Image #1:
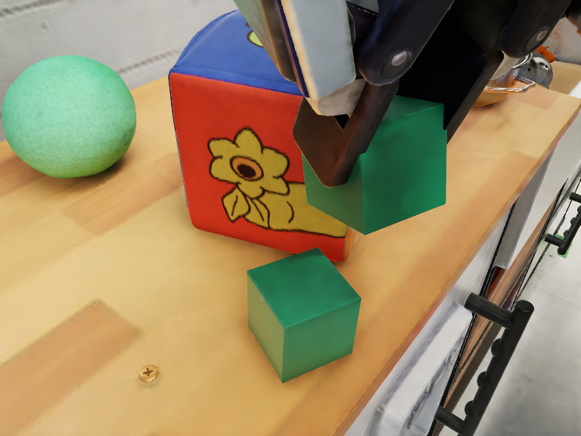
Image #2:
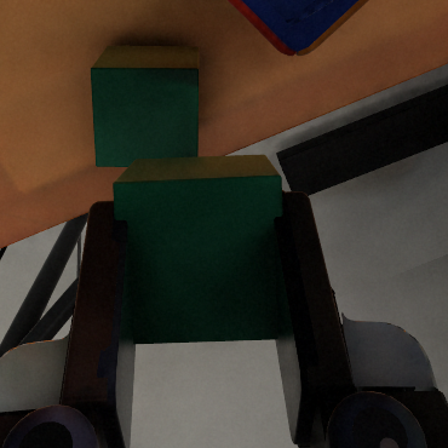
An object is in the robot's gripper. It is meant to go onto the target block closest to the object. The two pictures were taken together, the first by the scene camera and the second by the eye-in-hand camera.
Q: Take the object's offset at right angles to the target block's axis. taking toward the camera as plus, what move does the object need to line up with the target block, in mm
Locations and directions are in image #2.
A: +9.3 mm

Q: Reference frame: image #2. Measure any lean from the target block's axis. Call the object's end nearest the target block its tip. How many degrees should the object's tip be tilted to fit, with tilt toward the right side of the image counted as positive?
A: -3°

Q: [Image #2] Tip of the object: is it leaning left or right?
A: Right.

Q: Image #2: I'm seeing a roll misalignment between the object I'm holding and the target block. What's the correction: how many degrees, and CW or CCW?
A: 3° CW

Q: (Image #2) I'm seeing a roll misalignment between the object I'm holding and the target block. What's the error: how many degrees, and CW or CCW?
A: 3° CCW

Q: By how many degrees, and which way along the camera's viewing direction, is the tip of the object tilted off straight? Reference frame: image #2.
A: 15° away from the camera

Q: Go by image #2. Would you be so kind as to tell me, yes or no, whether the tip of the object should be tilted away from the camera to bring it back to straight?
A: No

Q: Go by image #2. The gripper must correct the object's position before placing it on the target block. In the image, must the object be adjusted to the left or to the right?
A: To the left

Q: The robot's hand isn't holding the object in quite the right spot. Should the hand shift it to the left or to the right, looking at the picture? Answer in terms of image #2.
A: It should shift it to the left.
